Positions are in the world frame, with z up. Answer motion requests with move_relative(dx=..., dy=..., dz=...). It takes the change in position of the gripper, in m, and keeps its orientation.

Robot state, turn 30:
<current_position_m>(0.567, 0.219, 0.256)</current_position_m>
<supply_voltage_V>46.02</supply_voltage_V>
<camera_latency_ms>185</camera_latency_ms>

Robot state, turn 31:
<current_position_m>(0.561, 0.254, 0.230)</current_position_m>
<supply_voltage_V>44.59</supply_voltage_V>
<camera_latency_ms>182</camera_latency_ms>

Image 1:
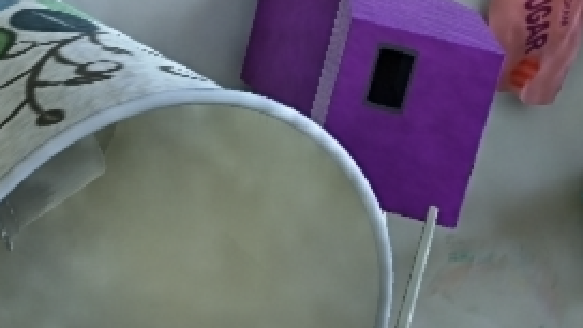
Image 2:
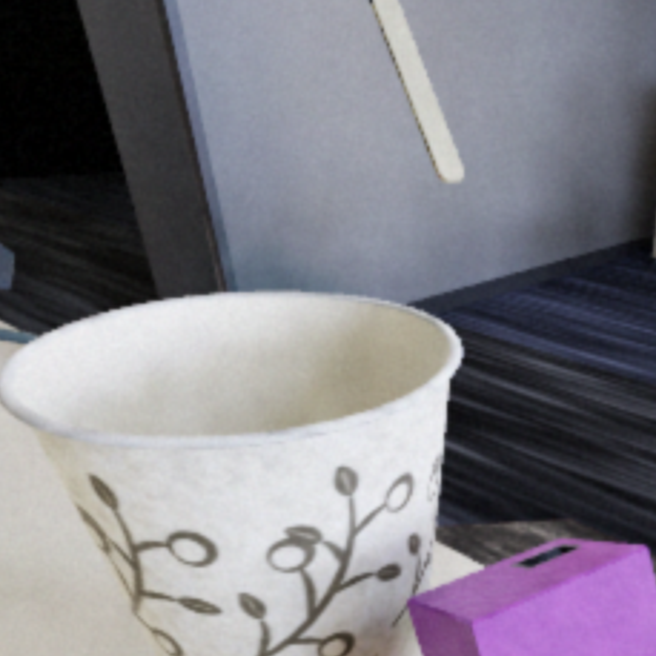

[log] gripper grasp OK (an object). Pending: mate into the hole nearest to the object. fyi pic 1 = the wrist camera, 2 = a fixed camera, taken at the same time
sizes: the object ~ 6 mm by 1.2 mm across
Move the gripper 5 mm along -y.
move_relative(dx=0.000, dy=-0.005, dz=0.000)
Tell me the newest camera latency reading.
182 ms
